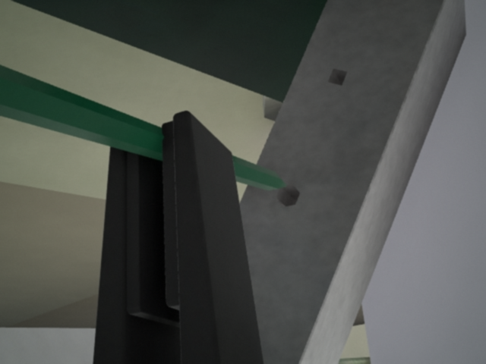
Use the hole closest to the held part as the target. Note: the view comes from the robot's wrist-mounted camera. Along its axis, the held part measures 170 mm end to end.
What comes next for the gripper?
Swing the held part's back end 11° toward the top of the picture, pivoting on its leading end. Shift the held part 3.4 mm toward the bottom of the picture. Then guide it straight in.
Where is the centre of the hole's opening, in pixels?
[287, 195]
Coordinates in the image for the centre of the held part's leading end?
[285, 185]
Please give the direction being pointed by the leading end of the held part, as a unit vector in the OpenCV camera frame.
[0.35, 0.10, 0.93]
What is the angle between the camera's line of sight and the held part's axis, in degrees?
17°
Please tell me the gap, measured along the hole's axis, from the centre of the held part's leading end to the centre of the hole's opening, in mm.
2.1 mm
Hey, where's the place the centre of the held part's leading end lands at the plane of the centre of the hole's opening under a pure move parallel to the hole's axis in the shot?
[287, 187]
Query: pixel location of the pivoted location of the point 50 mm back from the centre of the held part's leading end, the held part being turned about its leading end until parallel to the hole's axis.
[237, 139]
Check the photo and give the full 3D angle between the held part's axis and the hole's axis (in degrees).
11°
